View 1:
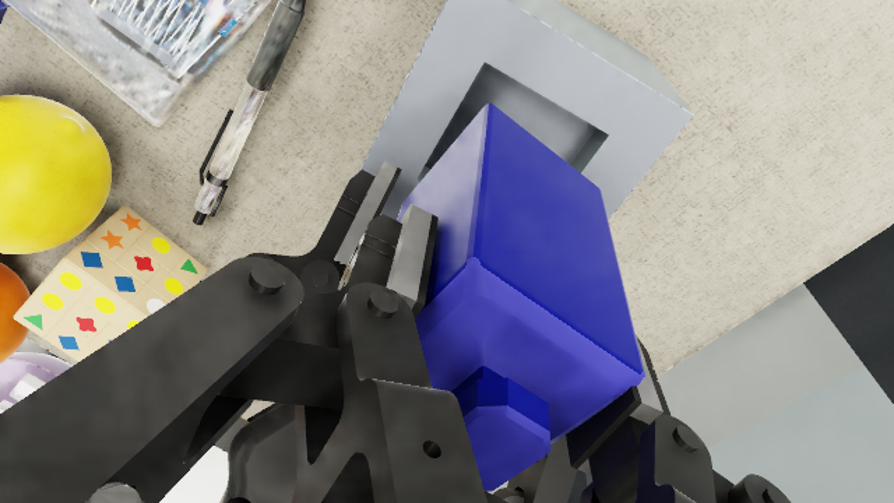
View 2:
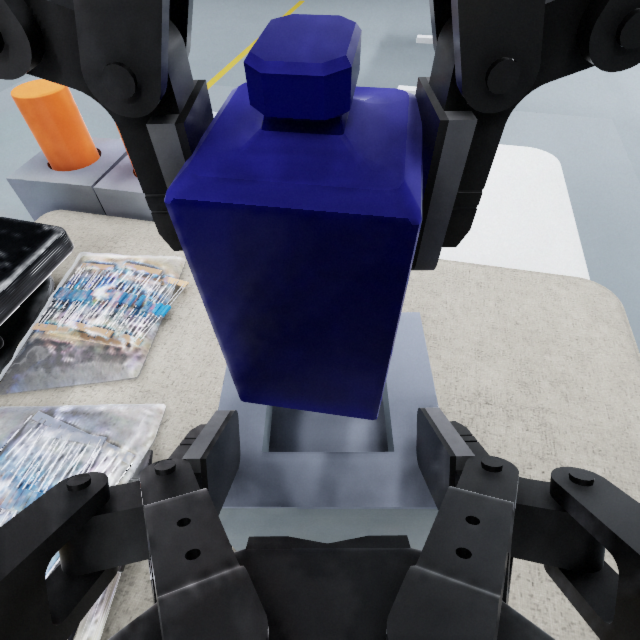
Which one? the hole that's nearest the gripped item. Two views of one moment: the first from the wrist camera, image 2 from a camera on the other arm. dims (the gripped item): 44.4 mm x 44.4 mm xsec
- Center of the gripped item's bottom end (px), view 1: (498, 197)
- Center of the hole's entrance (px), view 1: (509, 158)
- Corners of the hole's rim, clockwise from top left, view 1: (484, 60), (610, 134), (530, 241), (414, 180)
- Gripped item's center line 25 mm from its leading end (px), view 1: (496, 241)
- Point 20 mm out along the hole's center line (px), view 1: (509, 182)
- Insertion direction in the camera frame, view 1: [0.08, -0.52, 0.85]
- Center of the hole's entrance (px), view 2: (327, 393)
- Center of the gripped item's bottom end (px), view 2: (318, 353)
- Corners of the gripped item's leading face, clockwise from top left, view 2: (271, 299), (385, 311), (377, 422), (239, 402)
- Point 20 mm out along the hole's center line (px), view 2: (327, 366)
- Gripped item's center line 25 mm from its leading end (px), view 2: (316, 308)
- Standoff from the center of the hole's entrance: 31 mm
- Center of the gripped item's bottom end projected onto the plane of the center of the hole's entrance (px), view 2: (320, 397)
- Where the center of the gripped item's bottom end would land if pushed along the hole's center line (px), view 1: (499, 158)

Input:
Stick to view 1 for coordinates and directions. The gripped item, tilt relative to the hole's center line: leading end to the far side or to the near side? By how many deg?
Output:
3° to the near side

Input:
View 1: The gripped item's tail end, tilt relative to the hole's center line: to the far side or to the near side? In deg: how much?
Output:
3° to the far side

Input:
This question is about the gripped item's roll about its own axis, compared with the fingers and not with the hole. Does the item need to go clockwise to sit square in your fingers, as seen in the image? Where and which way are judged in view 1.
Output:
No

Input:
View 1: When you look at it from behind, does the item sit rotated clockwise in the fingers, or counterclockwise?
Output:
clockwise

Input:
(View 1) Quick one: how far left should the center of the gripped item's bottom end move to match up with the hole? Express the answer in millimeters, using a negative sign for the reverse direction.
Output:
-4

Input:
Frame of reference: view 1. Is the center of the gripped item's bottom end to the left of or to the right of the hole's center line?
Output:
Left

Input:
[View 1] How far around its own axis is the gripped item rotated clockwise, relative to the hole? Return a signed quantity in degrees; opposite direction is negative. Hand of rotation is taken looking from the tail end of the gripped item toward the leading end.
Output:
+9

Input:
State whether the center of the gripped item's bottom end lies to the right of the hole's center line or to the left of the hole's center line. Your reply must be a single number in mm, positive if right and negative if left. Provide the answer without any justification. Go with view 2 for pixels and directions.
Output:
-3

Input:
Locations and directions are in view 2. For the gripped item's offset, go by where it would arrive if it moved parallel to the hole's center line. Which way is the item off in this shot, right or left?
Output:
It's off to the left.
